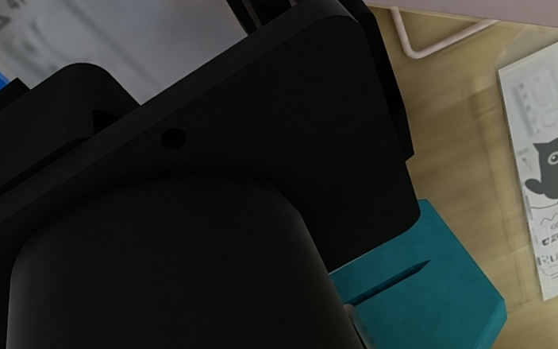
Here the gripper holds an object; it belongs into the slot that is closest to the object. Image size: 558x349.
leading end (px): [322, 278]
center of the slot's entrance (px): [362, 297]
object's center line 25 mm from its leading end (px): [304, 257]
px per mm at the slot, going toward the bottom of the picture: 1.7
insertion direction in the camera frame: [0.45, 0.51, 0.73]
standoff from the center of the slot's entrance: 1.4 mm
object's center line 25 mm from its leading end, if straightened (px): [306, 262]
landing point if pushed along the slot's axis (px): [323, 279]
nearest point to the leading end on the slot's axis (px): [362, 296]

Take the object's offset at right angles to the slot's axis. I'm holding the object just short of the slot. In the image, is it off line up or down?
up

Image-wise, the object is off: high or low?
High

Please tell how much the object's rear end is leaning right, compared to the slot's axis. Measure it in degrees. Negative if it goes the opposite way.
-3

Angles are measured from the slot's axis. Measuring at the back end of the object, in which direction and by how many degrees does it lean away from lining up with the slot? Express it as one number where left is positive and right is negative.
+3°

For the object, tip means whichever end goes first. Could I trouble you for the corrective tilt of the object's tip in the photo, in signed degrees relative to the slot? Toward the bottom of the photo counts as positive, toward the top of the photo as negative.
-8°

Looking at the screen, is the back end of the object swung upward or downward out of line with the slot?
upward
